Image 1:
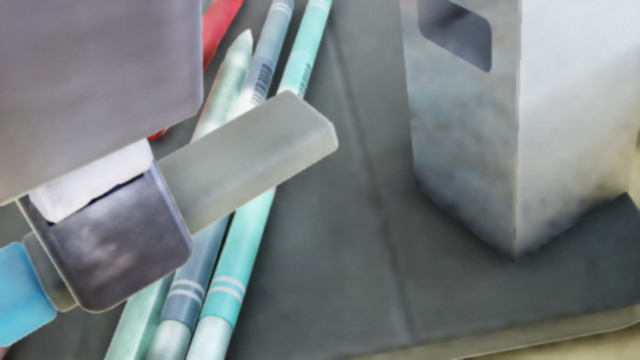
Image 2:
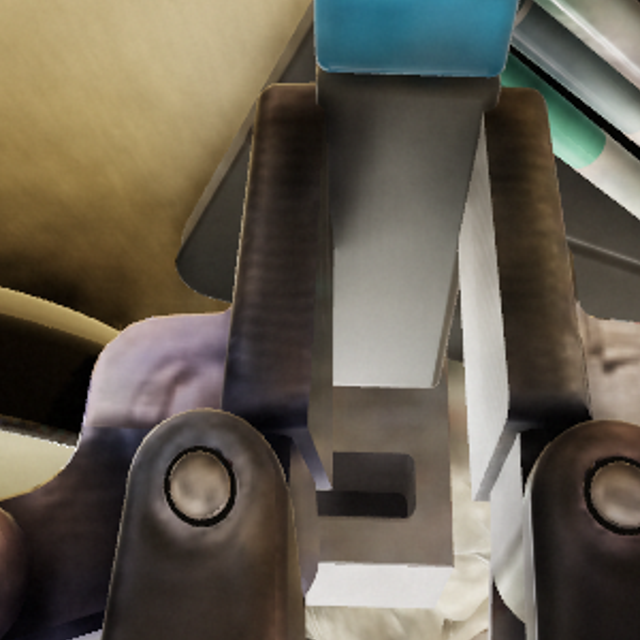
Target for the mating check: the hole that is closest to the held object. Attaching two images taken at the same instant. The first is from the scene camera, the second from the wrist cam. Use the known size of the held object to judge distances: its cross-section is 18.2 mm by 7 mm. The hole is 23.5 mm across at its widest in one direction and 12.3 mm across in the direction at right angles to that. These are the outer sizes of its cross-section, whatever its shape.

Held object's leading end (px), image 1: [314, 116]
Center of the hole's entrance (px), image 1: [452, 28]
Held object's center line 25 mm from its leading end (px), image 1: [208, 177]
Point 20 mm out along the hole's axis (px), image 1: [374, 66]
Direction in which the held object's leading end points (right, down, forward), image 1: [0.82, -0.50, 0.27]
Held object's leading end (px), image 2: [380, 370]
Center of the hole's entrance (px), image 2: [352, 483]
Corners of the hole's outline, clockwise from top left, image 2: [292, 450], [415, 453], [415, 518], [287, 514]
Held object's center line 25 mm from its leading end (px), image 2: [389, 275]
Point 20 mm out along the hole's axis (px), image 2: [353, 445]
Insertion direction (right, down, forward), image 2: [-0.02, 0.53, 0.85]
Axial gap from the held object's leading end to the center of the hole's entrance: 33 mm
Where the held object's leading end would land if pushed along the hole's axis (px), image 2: [374, 445]
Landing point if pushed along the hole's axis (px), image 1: [441, 52]
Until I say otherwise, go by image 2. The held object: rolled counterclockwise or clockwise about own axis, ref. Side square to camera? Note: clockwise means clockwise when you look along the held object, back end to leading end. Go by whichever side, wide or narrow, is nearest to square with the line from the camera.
Counterclockwise
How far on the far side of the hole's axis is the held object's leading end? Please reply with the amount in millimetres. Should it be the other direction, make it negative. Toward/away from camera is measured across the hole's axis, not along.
8
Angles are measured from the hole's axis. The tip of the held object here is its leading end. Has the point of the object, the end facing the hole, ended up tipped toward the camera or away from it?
Toward the camera
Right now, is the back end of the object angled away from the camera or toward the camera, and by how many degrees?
Away from the camera, 5 degrees
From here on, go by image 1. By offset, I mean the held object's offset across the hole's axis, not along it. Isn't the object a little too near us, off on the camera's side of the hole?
No
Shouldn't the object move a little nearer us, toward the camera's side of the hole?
Yes
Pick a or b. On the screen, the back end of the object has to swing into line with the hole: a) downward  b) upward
b
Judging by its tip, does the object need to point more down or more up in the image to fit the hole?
down
